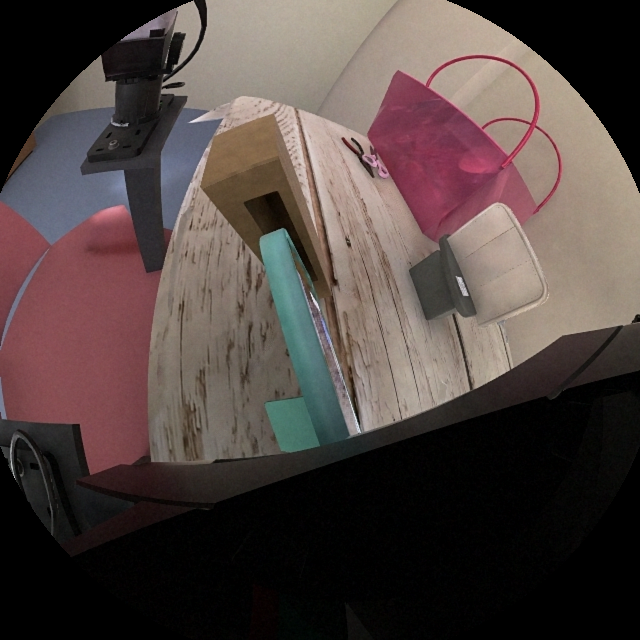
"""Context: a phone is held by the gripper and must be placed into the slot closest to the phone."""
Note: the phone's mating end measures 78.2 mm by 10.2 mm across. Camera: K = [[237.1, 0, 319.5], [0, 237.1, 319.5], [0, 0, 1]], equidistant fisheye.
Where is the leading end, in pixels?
[290, 259]
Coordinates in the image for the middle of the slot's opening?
[289, 250]
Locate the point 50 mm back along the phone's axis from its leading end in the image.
[320, 354]
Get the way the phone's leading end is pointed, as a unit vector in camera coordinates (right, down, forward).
[-0.30, -0.94, 0.16]
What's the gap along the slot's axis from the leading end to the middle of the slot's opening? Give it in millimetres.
5.6 mm
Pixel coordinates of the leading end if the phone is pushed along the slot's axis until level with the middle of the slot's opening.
[289, 250]
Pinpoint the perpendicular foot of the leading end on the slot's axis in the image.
[291, 259]
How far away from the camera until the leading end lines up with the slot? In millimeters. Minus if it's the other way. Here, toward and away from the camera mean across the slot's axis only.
+0.1
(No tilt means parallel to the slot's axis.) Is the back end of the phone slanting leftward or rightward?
It slants rightward.
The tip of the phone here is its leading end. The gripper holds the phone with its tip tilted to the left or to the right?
The tip is tilted to the left.
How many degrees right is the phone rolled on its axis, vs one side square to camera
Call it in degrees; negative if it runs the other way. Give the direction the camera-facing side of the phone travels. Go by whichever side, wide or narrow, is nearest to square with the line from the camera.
-6.5
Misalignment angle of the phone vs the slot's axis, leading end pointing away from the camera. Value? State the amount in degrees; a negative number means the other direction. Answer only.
-7.4
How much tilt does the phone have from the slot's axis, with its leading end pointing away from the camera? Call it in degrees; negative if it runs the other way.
-7.4
